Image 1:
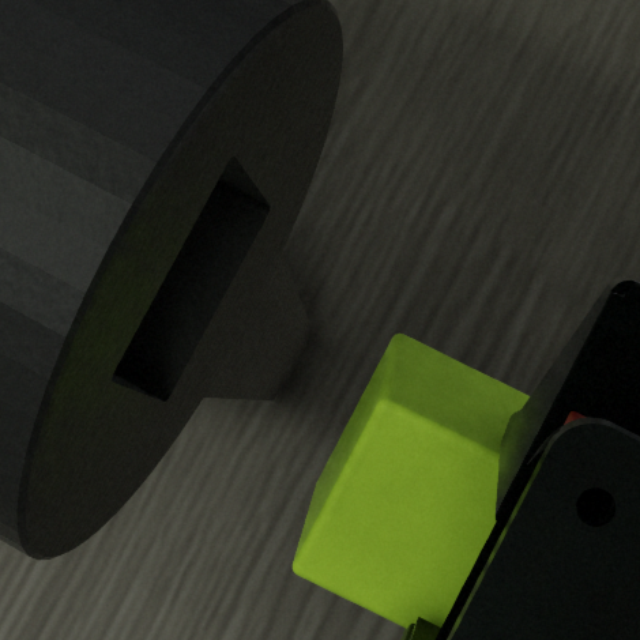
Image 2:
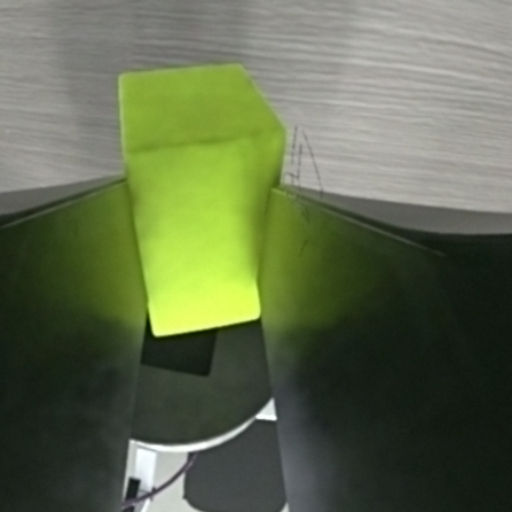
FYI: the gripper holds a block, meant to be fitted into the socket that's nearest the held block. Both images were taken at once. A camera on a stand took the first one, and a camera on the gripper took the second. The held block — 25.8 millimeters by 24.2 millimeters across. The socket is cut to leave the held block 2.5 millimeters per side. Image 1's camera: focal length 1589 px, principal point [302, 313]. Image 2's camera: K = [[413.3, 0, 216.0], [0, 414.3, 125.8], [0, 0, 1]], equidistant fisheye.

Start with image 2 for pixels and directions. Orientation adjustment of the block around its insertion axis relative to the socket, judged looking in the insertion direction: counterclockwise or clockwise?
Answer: clockwise
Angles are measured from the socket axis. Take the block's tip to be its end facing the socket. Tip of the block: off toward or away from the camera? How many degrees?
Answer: Toward, 11°
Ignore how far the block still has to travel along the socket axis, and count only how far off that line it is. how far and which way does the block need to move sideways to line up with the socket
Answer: 8.5 mm left
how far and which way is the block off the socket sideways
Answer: 8.5 mm right
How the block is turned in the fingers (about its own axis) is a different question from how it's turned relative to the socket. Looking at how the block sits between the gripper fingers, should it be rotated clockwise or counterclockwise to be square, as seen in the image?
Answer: Clockwise
